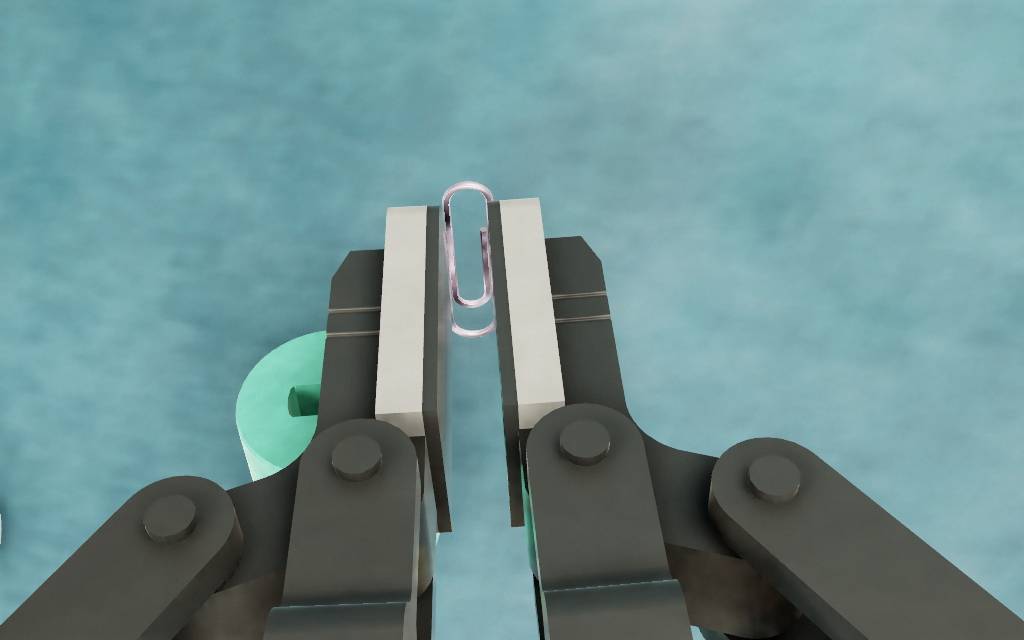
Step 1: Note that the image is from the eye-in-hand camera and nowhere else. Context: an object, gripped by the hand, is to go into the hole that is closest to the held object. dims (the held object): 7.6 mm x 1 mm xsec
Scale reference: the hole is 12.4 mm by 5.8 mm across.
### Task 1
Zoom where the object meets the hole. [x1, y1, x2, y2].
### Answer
[150, 0, 760, 610]
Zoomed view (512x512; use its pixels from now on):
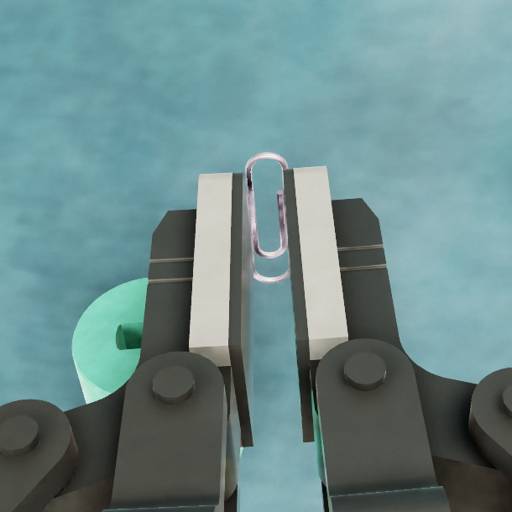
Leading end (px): (273, 282)
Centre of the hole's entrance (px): (152, 334)
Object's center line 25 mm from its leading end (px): (263, 172)
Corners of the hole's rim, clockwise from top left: (116, 324), (188, 318), (188, 344), (114, 350)
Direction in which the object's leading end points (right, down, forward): [0.04, 0.68, 0.73]
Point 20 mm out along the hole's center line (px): (136, 252)
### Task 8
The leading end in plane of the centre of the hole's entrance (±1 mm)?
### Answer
No
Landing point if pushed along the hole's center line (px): (274, 303)
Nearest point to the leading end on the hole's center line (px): (148, 313)
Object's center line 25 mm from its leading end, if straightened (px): (266, 172)
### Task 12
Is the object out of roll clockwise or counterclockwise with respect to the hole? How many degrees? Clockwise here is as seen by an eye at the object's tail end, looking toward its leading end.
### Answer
Clockwise, 0.6 degrees
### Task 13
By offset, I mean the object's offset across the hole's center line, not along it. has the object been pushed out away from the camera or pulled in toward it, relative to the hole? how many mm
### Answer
pushed out away from the camera, 3.5 mm
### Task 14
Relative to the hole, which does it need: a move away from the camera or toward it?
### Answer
toward
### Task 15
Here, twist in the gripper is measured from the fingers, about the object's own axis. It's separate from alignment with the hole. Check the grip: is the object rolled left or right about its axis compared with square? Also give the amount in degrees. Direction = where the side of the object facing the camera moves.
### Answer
Right, 0.9 degrees
